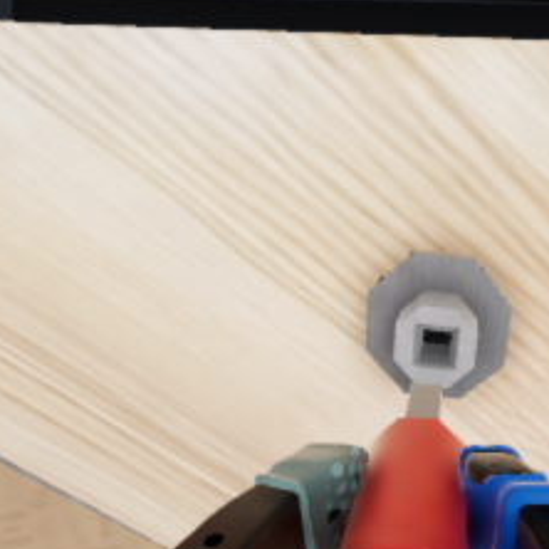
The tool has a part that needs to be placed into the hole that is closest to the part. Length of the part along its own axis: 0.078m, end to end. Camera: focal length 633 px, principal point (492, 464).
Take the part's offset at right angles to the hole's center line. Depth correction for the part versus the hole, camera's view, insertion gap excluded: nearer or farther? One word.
nearer
